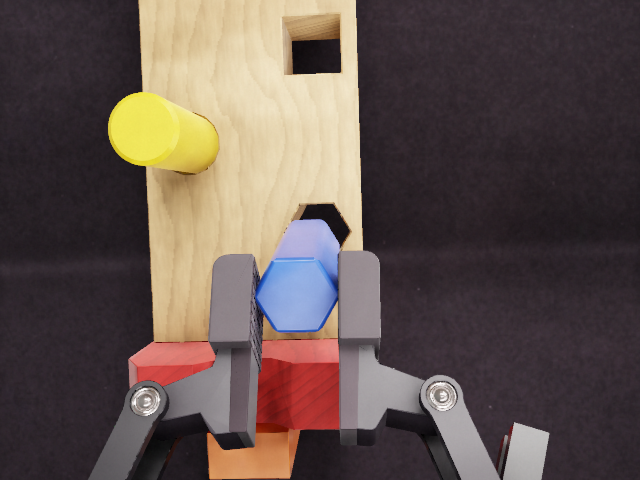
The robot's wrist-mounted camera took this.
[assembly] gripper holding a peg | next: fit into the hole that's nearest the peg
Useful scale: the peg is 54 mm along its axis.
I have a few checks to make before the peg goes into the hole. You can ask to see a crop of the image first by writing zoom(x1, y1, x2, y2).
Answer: zoom(220, 190, 370, 340)
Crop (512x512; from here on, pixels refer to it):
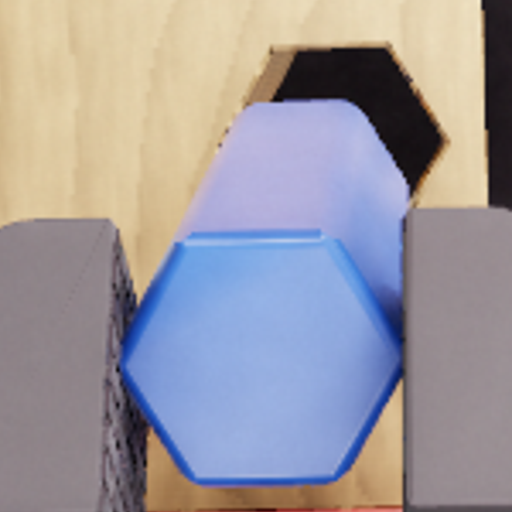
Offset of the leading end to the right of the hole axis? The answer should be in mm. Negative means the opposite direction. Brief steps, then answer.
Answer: Leading end at [303, 195], hole at [335, 145]
Gap along the axis ≈ 2.2 mm
Pushed straight in, it lands at [304, 193]
Its miss has a component of 30.2 px to the left
Scale that way ≈ 12.66 px/mm
Offset = 30.2 / 12.66 = 2.4 mm
=> -2.4
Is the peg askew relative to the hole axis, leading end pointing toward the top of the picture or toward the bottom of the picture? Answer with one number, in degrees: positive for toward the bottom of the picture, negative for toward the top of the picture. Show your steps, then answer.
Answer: Leading end at [303, 195]
50 mm back along its center line: [264, 346]
If it were straight, that would be at [244, 253]
The difference has a component of 93.7 px toward the bottom of the picture
At about 17.28 px/mm, that's 93.7 / 17.28 = 5.4 mm
Its back end leans asin(5.4 / 50) = 6° that way, so its leading end points toward the top of the picture
=> -6
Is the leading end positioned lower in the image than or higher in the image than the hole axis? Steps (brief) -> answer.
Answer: Leading end at [303, 195], hole at [335, 145]
Gap along the axis ≈ 2.2 mm
Pushed straight in, it lands at [304, 193]
Its miss has a component of 47.4 px toward the bottom of the picture
Scale that way ≈ 12.67 px/mm
Offset = 47.4 / 12.67 = 3.7 mm
=> Lower
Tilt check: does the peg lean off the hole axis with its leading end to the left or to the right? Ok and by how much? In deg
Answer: 1 degree left
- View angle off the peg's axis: 10 degrees
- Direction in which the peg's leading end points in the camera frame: [0.03, -0.16, 0.99]
